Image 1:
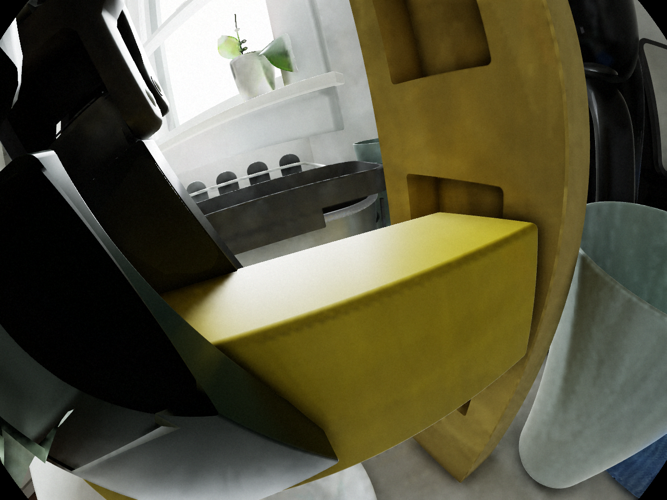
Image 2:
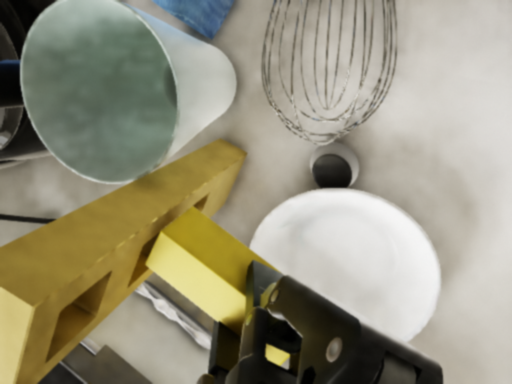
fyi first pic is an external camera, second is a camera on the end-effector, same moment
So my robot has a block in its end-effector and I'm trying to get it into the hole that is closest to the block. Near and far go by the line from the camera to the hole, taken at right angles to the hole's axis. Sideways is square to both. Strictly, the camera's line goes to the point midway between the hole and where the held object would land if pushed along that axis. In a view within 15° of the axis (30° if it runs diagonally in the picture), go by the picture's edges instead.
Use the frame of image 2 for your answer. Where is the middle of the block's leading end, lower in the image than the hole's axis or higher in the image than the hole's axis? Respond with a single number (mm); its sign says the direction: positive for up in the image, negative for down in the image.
13.1
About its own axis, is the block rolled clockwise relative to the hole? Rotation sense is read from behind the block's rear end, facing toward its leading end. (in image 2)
no
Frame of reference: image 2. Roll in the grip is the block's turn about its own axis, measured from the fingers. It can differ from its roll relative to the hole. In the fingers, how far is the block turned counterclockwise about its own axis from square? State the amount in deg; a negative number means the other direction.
14
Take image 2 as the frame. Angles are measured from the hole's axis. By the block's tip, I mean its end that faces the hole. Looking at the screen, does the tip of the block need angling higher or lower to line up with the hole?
Lower
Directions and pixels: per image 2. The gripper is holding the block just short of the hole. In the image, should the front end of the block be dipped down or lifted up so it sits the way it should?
down
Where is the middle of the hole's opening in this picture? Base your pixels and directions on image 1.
[450, 237]
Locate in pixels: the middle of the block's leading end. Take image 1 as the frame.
[485, 279]
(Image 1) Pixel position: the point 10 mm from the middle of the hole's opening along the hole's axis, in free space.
[423, 252]
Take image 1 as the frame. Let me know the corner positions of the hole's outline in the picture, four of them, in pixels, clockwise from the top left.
[406, 173], [503, 187], [492, 309], [414, 269]
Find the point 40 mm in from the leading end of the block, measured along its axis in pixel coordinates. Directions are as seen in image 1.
[307, 358]
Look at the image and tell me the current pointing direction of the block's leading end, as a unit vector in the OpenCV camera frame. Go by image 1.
[0.92, -0.27, 0.29]
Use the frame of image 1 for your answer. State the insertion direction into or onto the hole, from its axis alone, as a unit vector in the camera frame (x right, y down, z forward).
[0.86, -0.36, 0.37]
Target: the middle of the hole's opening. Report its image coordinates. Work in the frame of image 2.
[150, 254]
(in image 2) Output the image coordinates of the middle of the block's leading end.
[168, 234]
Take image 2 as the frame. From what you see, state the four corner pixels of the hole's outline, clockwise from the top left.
[143, 245], [172, 221], [156, 261], [126, 289]
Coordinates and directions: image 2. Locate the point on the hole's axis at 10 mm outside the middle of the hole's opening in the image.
[167, 263]
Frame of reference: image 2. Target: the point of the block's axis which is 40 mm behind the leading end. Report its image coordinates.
[231, 282]
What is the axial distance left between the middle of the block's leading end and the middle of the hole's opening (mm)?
3.5 mm
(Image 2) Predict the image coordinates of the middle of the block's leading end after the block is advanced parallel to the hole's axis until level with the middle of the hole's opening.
[163, 230]
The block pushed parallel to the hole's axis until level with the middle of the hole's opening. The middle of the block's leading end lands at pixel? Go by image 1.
[493, 272]
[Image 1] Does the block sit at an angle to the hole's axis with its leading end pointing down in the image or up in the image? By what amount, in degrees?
down, 7°
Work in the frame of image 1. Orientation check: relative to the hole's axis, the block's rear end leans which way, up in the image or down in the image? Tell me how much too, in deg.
up, 7°
